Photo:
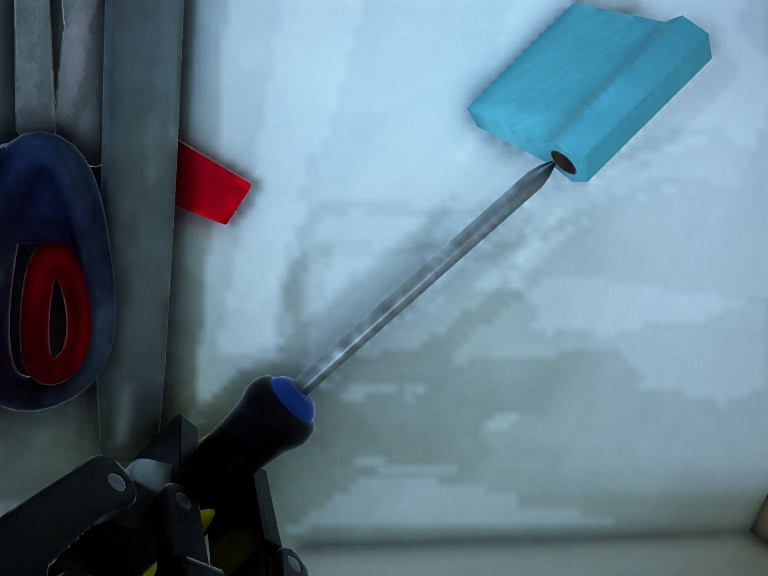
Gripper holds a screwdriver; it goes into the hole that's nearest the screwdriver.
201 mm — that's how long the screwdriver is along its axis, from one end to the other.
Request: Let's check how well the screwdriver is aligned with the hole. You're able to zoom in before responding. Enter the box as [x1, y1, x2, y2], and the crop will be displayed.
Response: [490, 120, 590, 220]
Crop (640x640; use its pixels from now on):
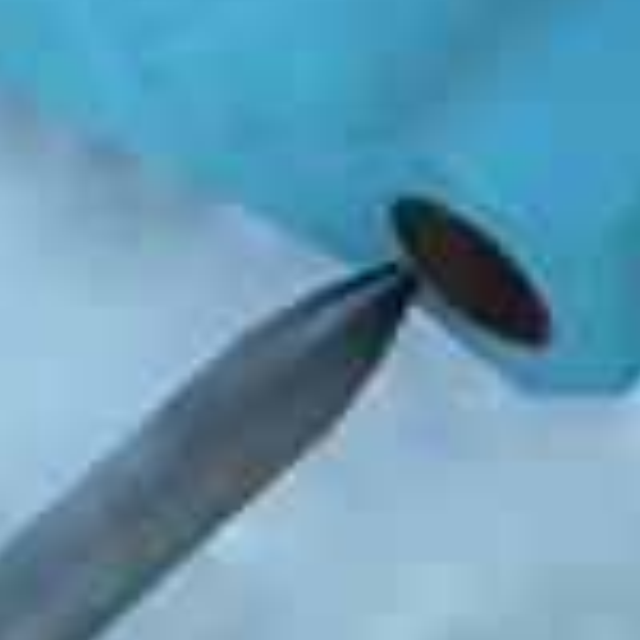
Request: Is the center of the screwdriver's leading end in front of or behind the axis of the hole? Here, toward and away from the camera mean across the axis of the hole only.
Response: behind
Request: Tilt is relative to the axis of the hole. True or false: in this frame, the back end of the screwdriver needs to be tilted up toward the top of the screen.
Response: False
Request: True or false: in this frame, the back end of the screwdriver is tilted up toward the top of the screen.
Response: True
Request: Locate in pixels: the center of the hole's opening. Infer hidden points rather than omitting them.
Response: [470, 273]
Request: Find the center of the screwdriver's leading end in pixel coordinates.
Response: [409, 272]
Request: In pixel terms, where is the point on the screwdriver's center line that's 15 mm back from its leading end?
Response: [165, 495]
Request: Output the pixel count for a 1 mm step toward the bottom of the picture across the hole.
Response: 22.3
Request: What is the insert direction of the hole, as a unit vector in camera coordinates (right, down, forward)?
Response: [0.71, -0.70, 0.01]
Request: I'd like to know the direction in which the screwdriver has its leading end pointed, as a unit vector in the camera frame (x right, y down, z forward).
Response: [0.73, -0.68, -0.06]
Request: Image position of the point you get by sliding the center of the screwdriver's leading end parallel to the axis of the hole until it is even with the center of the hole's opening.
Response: [413, 267]
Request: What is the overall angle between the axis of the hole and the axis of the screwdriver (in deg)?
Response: 4 degrees
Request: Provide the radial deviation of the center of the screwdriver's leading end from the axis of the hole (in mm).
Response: 4.9 mm
